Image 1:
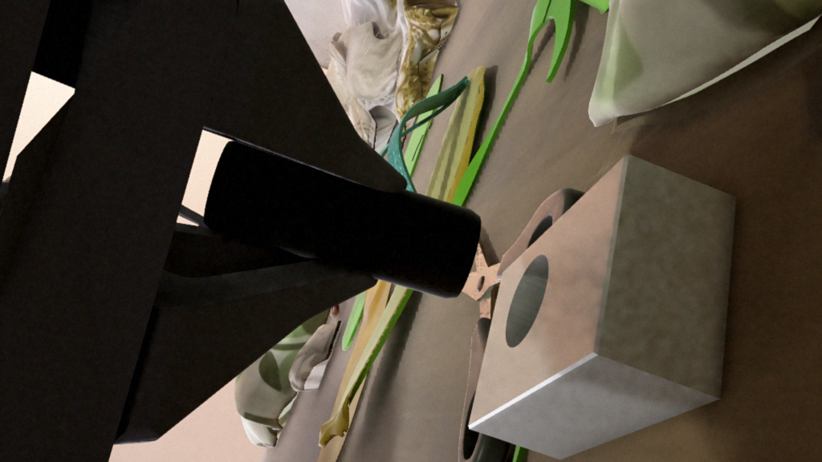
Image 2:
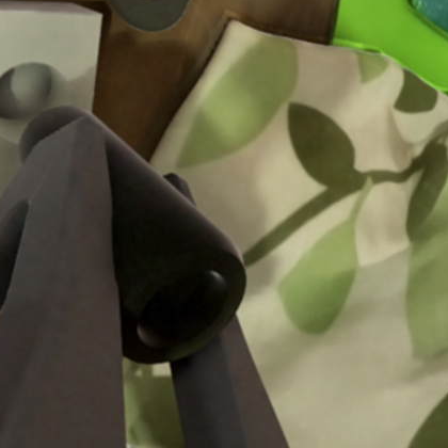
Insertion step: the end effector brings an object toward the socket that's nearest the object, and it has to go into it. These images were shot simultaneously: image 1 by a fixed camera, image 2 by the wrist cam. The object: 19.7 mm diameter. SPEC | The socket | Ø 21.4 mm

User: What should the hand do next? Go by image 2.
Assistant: Swing the object's rear end 2.1° right and 3.7° toward the bottom of the picture, pivoting on its leading end. Move the object 3 mm left and 4 mm toward the top of the picture. Then push it straight in.
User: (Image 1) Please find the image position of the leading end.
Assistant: (466, 256)
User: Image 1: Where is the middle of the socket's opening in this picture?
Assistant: (526, 300)
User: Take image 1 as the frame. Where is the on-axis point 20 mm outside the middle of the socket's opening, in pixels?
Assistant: (441, 269)
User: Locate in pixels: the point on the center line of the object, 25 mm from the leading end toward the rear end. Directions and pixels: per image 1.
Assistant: (353, 223)
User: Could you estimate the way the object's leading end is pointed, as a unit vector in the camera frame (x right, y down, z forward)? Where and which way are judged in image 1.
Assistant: [0.95, 0.28, 0.11]
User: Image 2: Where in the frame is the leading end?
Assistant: (60, 146)
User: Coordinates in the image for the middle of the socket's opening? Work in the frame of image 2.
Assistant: (30, 104)
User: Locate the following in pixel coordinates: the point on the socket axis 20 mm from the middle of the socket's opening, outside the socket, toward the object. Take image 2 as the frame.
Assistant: (53, 136)
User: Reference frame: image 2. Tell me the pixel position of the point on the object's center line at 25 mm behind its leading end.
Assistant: (99, 199)
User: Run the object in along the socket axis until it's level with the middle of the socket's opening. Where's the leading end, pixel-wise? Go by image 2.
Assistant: (41, 119)
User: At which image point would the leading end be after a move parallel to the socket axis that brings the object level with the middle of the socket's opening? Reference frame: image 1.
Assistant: (536, 282)
